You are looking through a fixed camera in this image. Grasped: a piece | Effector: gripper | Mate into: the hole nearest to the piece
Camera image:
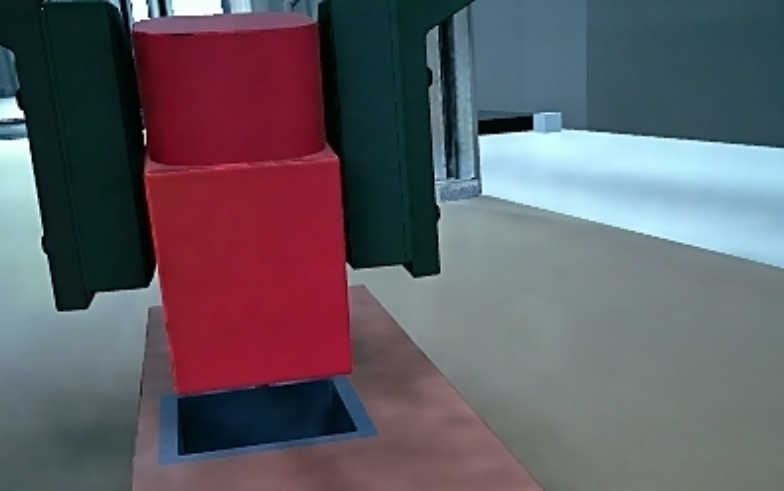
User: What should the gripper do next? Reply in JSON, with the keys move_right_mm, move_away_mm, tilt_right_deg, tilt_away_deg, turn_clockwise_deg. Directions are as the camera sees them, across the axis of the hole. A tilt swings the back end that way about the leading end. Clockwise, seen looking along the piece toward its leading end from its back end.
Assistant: {"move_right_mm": -0.7, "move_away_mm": 0.5, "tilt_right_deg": 0, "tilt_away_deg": 8, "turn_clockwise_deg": 0}
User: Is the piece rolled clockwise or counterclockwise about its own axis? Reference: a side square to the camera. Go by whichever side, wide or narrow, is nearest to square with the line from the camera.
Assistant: Counterclockwise
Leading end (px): (258, 349)
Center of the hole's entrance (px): (262, 413)
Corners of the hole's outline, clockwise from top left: (177, 398), (331, 378), (358, 431), (177, 456)
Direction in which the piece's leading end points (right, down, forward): [0.02, 0.89, 0.45]
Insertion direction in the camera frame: [0.05, 0.94, 0.33]
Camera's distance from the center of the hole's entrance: 19.3 cm
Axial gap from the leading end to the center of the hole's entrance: 13.1 mm
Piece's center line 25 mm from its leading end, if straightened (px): (243, 217)
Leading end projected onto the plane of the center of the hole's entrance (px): (266, 414)
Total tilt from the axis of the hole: 8°
